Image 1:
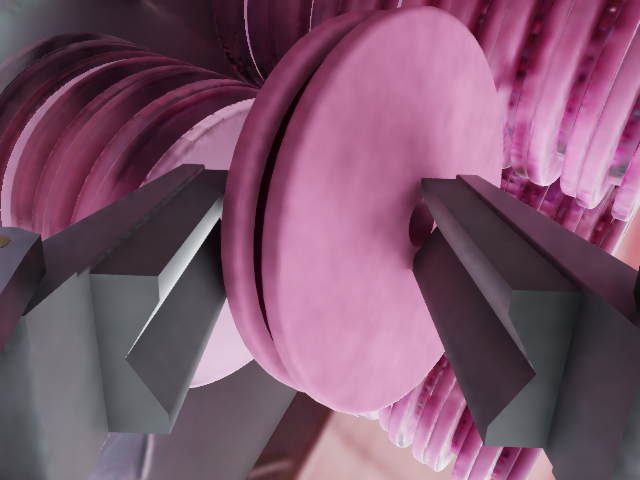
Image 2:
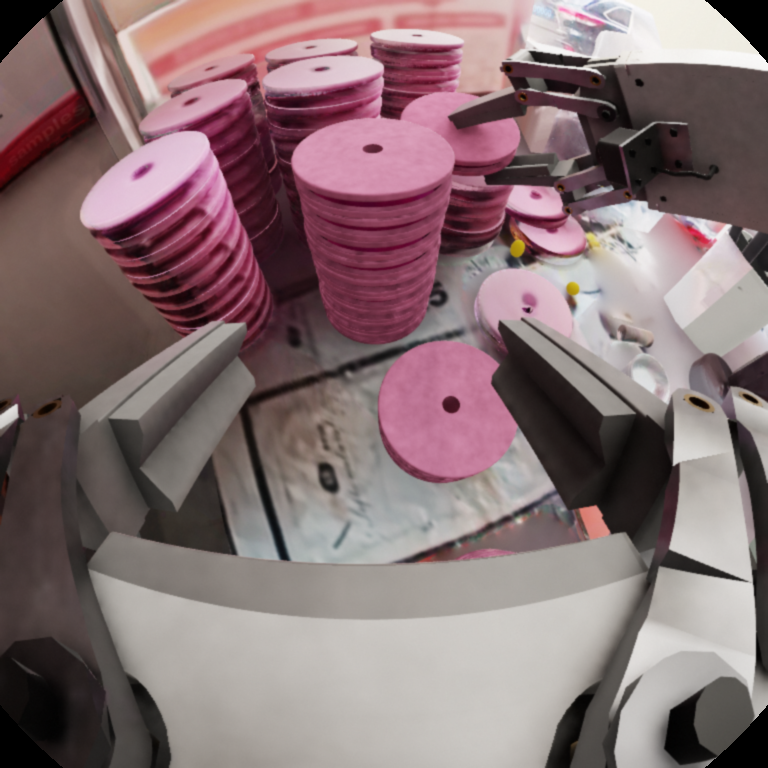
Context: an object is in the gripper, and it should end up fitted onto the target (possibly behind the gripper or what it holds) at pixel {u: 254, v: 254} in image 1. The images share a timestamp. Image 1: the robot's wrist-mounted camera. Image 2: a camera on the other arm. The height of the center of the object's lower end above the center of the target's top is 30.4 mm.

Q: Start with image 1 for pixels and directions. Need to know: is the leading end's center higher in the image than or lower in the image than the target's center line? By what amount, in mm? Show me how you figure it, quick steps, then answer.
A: Leading end at (364, 211), target at (254, 254)
Gap along the axis ≈ 30.4 mm
Pushed straight on, it lands at (271, 169)
Its miss has a component of 83.4 px toward the top of the picture
Scale that way ≈ 3.59 px/mm
Offset = 83.4 / 3.59 = 23.2 mm
Final answer: 23.2 mm higher
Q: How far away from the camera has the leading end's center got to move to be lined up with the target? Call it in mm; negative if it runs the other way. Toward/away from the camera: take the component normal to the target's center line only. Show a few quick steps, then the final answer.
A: Image 1: leading end at (364, 211), target at (254, 254)
Image 2: leading end at (458, 137), target at (468, 158)
Let g be the gap along the axis, d the offset away from image 1's camera, and s the offset downward in image 1
s ≈ -23.3 mm
In image 1 it looks 17.5 mm out along the axis: 0.82 g + 0.56 d + 0.05 s = 17.5
In image 2 it looks -10.5 mm across the axis (right is positive): -0.65 d + 0.76 s = -10.5
Solving: g = 30.3 mm, d = -11.1 mm
Final answer: 11.1
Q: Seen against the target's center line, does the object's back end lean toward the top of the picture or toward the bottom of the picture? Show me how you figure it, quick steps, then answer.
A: Leading end at (364, 211)
10 mm back along its center line: (400, 218)
If it were straight, that would be at (400, 227)
The difference has a component of 7.0 px toward the top of the picture
At about 4.35 px/mm, that's 7.0 / 4.35 = 1.6 mm
Its back end leans asin(1.6 / 10) = 9° that way, so its leading end points toward the bottom of the picture
Final answer: Up
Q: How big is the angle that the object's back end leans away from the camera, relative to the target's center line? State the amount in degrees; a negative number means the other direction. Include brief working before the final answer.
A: Leading end at (364, 211)
10 mm back along its center line: (400, 218)
If it were straight, that would be at (400, 227)
The difference has a component of 3.0 px nearer to the camera
At about 1.67 px/mm, that's 3.0 / 1.67 = 1.8 mm
Its back end leans asin(1.8 / 10) = 10° that way, so its leading end points further from the camera
Final answer: -10
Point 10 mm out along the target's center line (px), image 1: (280, 269)
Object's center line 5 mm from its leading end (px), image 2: (459, 132)
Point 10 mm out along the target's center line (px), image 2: (470, 148)
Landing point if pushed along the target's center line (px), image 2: (453, 168)
